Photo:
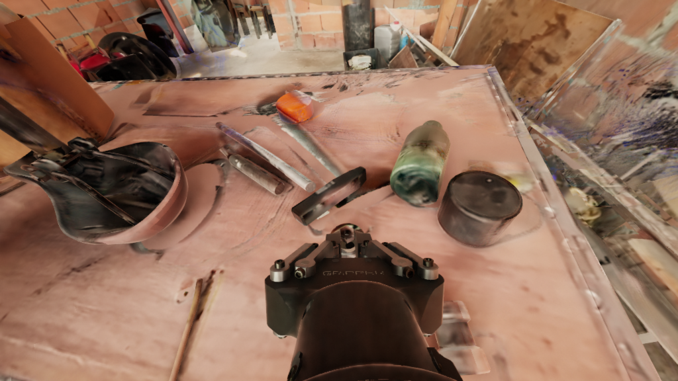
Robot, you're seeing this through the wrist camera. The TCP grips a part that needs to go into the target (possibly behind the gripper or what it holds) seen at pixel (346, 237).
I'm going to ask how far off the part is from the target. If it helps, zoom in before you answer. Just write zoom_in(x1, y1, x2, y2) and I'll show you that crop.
zoom_in(300, 200, 400, 300)
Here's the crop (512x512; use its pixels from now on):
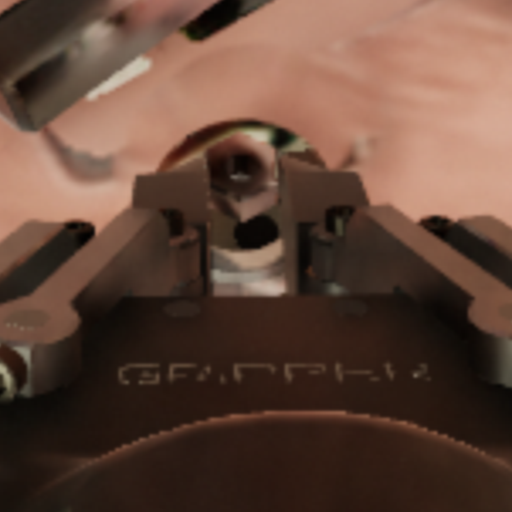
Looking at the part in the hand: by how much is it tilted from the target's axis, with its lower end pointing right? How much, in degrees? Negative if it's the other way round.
-4.5
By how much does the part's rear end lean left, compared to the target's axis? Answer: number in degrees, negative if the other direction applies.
-4.5
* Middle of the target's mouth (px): (240, 193)
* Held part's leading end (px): (239, 188)
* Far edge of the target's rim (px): (233, 140)
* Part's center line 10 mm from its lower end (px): (240, 164)
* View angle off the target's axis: 29.8 degrees
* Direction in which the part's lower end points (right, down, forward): [0.01, 0.63, 0.77]
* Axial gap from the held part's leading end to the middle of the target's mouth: 1.9 mm
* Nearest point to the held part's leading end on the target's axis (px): (240, 188)
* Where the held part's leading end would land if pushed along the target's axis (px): (240, 193)
